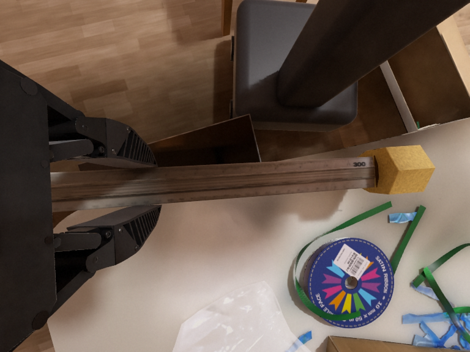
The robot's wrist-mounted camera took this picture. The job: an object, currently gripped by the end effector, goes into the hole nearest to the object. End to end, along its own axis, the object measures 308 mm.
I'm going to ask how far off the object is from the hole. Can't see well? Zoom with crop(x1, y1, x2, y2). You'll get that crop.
crop(260, 90, 400, 230)
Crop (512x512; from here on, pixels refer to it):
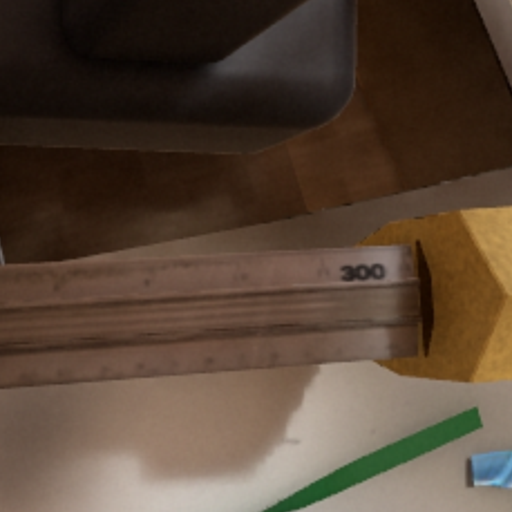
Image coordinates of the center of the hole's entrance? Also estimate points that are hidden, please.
[426, 298]
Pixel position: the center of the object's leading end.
[416, 300]
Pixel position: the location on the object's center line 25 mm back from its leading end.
[337, 305]
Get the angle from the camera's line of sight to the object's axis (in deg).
47
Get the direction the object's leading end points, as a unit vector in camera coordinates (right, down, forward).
[0.98, -0.06, 0.17]
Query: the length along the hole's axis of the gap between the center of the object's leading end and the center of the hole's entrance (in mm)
3.3
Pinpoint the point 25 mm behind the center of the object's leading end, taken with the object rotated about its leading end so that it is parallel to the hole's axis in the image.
[332, 306]
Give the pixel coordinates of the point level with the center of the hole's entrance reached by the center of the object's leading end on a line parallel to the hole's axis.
[427, 299]
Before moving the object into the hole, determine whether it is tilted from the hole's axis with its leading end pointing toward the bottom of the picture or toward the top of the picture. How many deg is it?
1 degree down
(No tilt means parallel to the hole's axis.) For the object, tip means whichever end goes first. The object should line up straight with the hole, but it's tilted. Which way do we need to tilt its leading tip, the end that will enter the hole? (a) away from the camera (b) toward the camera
b
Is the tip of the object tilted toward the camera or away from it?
away
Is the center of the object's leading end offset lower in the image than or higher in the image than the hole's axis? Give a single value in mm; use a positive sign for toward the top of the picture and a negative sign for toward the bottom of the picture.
-0.4
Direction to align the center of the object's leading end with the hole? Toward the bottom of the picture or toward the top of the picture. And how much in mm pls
0.4 mm up
